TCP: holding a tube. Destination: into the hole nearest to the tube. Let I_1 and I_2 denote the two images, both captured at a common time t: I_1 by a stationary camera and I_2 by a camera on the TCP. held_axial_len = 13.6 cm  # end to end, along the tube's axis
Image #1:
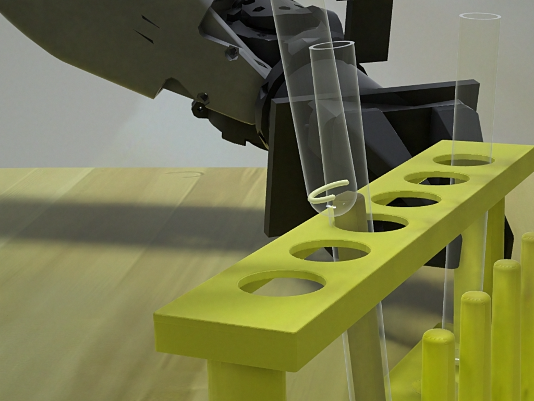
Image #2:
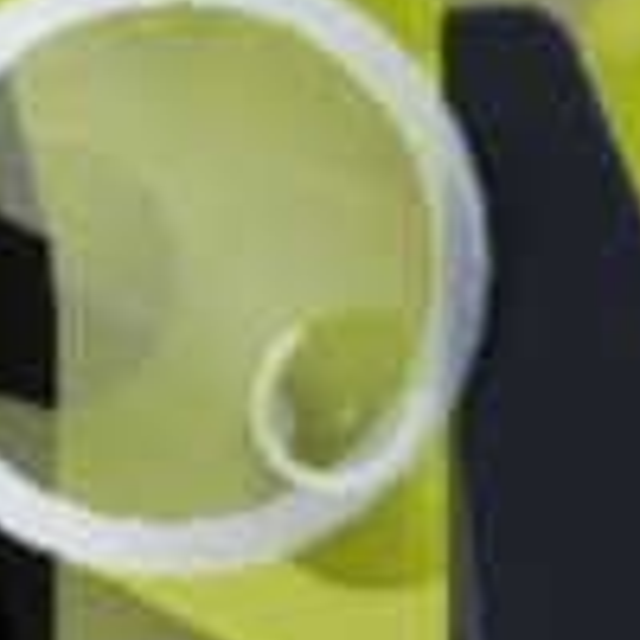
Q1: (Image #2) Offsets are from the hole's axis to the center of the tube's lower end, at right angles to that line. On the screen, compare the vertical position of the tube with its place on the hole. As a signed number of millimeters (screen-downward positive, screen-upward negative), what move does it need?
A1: +2.1 mm

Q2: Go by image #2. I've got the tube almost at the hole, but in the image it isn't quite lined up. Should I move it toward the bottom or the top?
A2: bottom

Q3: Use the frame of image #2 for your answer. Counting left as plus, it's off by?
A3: 1.6 mm

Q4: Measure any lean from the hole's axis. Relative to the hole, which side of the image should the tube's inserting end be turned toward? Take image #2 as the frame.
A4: Right

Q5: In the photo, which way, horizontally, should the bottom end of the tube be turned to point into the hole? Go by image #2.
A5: Right

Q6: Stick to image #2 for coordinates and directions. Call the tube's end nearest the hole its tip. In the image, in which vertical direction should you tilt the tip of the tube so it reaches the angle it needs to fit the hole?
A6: Down
